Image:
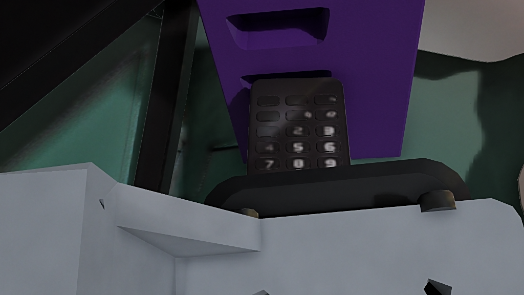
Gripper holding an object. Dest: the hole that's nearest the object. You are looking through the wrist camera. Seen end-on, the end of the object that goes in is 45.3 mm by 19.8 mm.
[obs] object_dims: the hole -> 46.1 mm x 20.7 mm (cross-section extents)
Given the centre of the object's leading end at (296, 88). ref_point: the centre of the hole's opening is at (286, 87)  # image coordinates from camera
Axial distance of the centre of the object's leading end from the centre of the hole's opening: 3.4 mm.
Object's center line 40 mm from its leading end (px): (297, 155)
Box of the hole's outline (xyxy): [240, 70, 331, 102]
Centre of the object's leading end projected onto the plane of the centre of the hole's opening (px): (296, 84)
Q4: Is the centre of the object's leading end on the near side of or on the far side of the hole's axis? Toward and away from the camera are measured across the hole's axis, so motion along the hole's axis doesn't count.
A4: Near side
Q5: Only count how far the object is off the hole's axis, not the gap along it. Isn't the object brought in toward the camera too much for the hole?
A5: Yes
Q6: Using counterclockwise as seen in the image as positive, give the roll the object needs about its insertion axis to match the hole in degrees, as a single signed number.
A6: 5
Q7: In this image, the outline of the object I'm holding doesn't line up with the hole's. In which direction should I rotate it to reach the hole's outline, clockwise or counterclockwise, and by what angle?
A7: Counterclockwise, 5°.
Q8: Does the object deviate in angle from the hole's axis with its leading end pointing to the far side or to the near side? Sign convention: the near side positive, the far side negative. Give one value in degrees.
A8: 4
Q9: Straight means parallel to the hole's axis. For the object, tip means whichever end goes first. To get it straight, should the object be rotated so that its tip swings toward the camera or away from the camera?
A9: Away from the camera
